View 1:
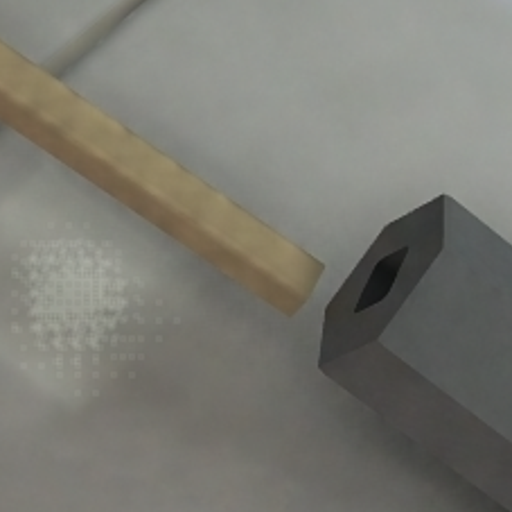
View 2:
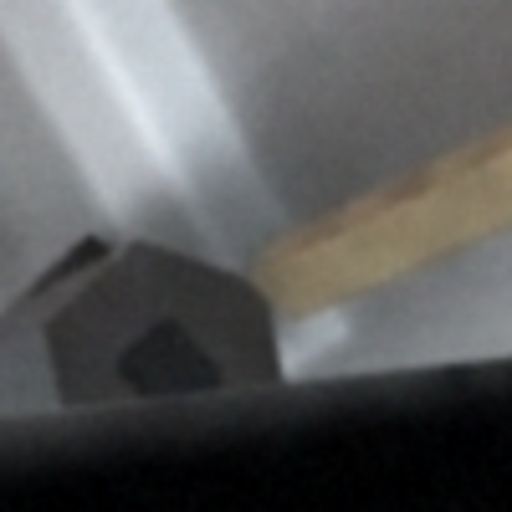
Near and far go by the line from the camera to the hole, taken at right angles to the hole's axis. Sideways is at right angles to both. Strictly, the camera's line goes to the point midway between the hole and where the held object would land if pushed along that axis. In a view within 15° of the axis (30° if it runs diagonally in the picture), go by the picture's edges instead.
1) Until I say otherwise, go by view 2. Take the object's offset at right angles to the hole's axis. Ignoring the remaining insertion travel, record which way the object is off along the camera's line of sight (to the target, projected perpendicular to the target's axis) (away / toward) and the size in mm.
Away, 9 mm
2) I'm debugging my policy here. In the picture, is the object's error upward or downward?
Upward
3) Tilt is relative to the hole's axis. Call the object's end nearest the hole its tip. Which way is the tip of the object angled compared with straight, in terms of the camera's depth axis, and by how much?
Toward the camera, 9.0°
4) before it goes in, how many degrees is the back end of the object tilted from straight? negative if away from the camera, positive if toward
-9.0°
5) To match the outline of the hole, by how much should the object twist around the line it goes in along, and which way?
Clockwise, 8.7°.
